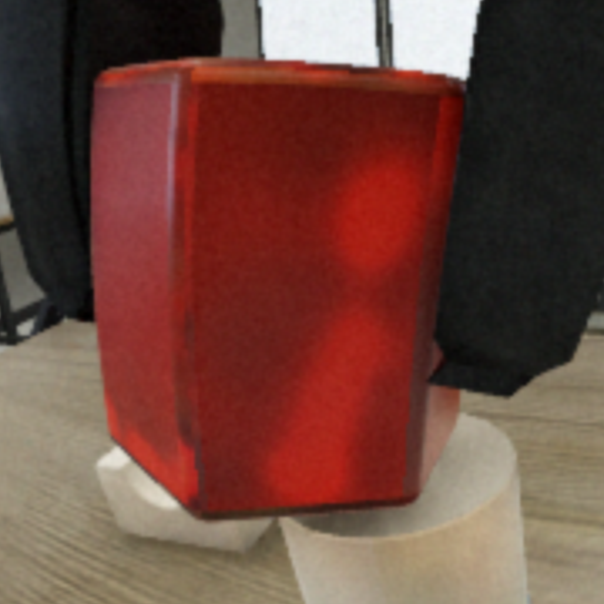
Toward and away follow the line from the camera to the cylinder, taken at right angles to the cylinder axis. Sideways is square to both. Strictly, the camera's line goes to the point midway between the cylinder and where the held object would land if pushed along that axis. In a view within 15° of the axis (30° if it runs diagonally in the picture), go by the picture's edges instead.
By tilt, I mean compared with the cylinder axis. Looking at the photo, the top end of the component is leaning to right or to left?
right

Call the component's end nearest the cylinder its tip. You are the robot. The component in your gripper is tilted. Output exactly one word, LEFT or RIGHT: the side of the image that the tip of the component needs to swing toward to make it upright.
RIGHT

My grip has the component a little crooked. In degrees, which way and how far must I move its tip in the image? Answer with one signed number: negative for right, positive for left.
-11.1°

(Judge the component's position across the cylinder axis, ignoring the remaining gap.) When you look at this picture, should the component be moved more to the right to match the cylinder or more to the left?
right
